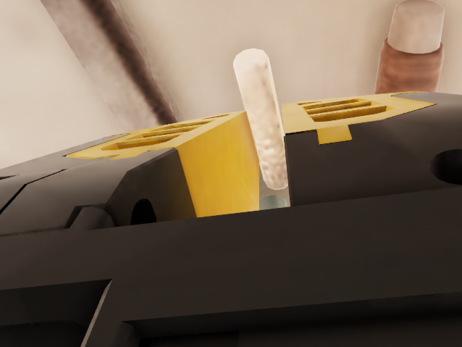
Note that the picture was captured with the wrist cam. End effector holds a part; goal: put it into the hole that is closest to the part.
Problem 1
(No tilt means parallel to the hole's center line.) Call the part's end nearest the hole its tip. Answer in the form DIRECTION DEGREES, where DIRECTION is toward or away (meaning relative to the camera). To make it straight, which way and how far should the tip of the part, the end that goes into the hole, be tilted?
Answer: toward 7

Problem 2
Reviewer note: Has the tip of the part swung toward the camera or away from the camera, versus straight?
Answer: The tip has swung 7° away from the camera.

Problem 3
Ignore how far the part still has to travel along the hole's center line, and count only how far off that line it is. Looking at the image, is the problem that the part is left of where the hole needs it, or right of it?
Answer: It's right of it.

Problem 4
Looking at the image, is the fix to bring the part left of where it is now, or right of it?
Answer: The fix is to bring it left.

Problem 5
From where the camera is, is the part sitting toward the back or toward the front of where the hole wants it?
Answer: front

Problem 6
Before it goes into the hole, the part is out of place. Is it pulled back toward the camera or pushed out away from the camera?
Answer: Pulled back
